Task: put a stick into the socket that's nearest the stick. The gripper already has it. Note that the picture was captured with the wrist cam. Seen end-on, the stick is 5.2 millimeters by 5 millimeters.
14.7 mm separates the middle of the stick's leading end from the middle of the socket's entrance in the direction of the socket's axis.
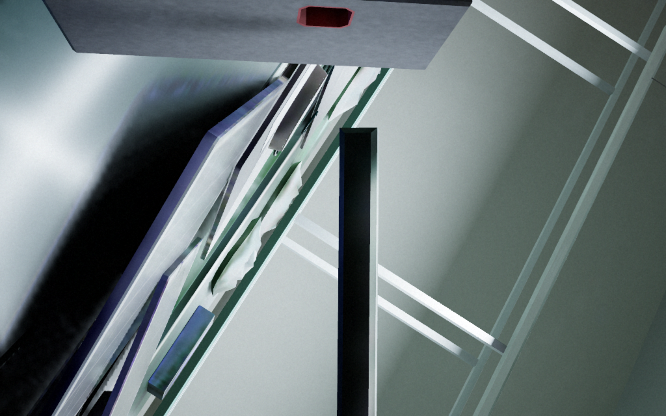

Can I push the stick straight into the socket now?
Not yet. Swing the stick's rear end 9 degrees towards the camera, pivoting on its leading end. Turn it 14 degrees clockwise, as seen from its rear end. Shift the stick 5.0 mm left and 4.0 mm towards the camera. Then push it straight in.
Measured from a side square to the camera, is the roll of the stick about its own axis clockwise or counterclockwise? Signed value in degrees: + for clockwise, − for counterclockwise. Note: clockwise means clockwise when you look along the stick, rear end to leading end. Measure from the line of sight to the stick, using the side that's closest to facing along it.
-6
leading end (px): (359, 128)
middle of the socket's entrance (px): (325, 17)
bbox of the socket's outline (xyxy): [299, 6, 351, 27]
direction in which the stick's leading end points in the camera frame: [0.01, -1.00, 0.00]
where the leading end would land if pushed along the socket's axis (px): (360, 28)
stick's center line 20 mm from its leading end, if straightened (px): (358, 272)
